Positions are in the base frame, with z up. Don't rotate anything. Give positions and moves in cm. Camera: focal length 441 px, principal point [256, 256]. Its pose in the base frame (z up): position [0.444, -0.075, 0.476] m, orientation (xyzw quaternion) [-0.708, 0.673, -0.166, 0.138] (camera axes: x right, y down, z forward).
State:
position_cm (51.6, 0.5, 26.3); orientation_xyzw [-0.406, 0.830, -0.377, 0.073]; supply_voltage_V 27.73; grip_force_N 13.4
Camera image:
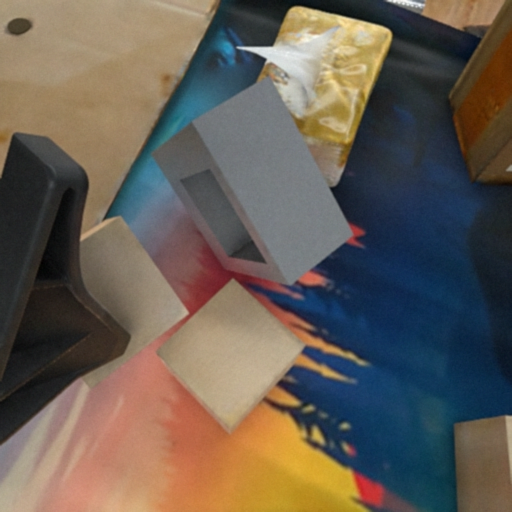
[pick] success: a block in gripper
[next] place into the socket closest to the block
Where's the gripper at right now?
(51.6, 0.5, 26.3)
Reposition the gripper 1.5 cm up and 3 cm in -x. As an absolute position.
(48.6, 0.5, 27.8)
